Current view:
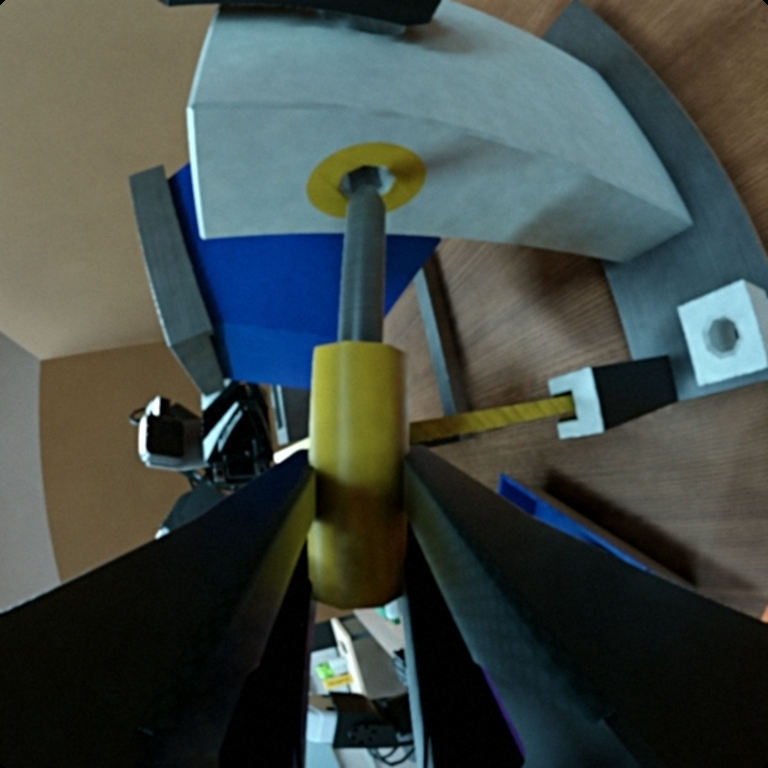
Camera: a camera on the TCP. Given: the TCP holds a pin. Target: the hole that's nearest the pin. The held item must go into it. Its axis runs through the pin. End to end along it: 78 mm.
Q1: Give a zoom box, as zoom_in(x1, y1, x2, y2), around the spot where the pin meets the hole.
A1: zoom_in(290, 100, 490, 300)
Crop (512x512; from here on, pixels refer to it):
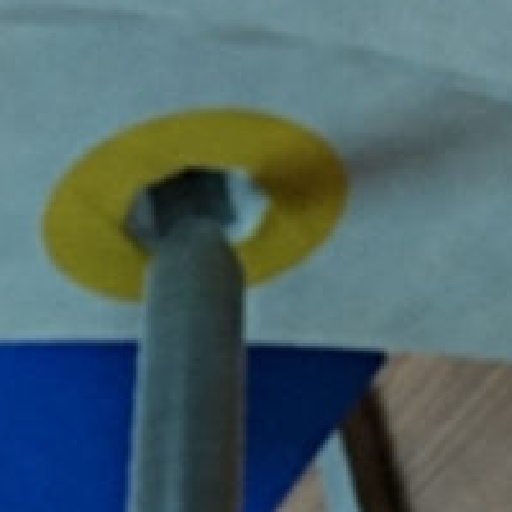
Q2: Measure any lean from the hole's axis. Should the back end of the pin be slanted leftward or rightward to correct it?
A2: It should be slanted rightward.
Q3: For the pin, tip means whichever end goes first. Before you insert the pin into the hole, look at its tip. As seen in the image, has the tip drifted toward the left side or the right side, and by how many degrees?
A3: The right side, 11.8 degrees
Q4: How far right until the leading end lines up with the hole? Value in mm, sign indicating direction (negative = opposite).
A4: 0.1
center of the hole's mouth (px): (196, 217)
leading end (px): (198, 230)
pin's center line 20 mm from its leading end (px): (188, 438)
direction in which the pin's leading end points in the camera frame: [0.02, -0.98, 0.17]
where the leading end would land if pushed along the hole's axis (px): (195, 214)
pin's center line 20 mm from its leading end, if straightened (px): (244, 435)
